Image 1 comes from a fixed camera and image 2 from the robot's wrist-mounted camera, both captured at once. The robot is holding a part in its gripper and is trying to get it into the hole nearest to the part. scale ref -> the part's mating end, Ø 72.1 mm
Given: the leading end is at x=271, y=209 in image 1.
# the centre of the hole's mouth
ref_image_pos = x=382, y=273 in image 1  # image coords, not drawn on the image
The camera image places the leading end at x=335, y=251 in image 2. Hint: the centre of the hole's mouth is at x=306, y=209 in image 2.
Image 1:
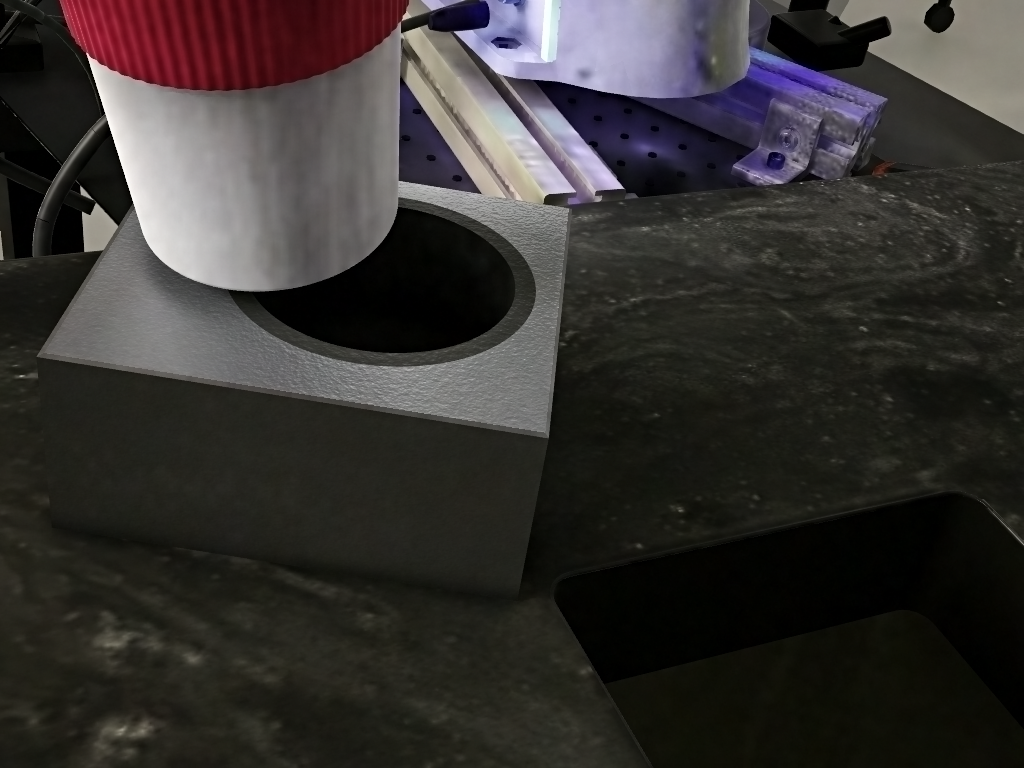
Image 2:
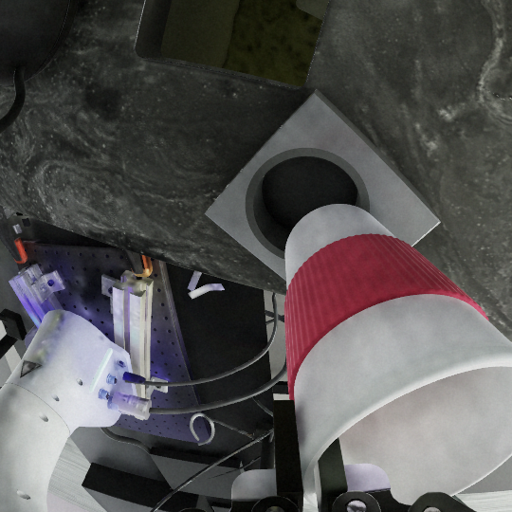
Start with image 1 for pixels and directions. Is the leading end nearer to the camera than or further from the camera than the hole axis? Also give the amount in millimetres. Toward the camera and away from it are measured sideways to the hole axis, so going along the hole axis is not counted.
further, 9.9 mm
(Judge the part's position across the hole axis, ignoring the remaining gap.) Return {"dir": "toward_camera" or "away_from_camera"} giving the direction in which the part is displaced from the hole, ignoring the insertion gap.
{"dir": "away_from_camera"}
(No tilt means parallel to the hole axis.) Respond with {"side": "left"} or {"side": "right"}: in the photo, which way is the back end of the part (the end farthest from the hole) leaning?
{"side": "left"}
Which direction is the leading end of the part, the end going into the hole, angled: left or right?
right
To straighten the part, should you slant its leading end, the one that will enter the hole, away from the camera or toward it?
toward
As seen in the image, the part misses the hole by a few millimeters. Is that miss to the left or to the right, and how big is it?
To the left, 30.6 mm
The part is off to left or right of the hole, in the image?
Left
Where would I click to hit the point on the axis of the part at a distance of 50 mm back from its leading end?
x=247, y=46
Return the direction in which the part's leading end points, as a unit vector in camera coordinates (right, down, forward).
[-0.01, 0.70, 0.72]
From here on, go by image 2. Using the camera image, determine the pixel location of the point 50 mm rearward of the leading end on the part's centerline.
x=354, y=290
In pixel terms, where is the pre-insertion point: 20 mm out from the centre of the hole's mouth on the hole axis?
x=305, y=221
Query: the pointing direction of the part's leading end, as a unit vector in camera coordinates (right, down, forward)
[-0.18, -0.37, 0.91]
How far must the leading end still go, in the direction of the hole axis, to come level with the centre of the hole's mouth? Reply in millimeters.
11.3 mm
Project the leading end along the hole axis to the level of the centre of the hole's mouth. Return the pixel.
x=335, y=243
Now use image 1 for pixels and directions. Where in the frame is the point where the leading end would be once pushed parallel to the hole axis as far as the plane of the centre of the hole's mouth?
x=270, y=245
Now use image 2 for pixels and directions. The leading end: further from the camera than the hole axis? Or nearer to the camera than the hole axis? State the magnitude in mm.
further, 24.9 mm
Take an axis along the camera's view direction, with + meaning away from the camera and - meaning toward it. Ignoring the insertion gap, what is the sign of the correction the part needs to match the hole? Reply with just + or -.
-
